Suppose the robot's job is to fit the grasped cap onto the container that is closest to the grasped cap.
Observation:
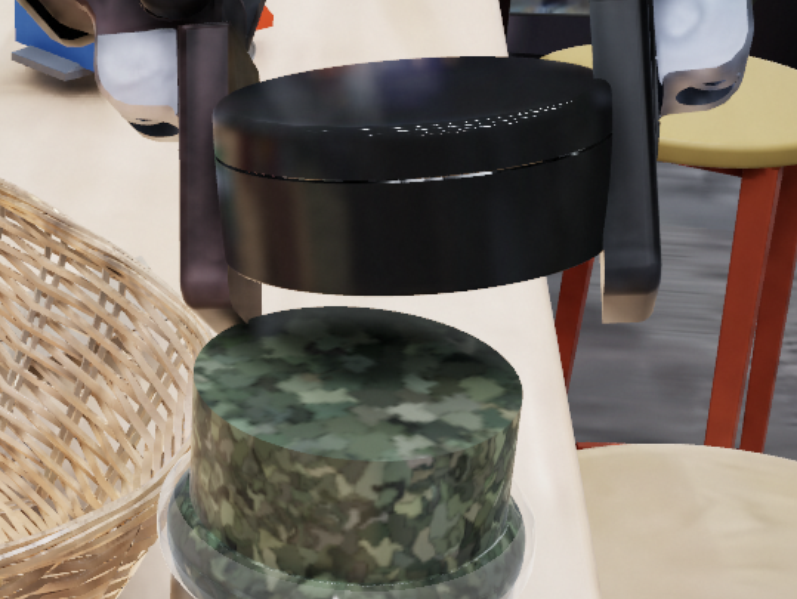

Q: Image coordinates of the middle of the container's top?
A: [357, 377]
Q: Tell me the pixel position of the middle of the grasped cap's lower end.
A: [417, 241]
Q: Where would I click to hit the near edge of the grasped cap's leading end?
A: [410, 297]
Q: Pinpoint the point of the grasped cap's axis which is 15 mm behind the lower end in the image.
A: [411, 125]
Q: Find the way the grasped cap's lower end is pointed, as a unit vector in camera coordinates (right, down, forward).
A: [0.08, 0.94, 0.33]
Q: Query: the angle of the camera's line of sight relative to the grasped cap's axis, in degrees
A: 75°
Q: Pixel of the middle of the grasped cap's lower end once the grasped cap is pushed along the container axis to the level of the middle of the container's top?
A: [408, 335]
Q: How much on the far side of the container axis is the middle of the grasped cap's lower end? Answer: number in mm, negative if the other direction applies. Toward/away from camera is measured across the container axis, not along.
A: 13.1
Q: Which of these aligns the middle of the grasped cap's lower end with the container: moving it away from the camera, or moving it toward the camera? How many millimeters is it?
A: toward, 13.1 mm
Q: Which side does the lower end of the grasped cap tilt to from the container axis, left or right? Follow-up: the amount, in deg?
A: right, 8°
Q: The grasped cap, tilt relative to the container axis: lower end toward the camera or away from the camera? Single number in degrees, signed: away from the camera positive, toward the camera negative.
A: -8
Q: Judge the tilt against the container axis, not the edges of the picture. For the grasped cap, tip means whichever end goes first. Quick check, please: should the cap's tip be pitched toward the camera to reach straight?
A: No
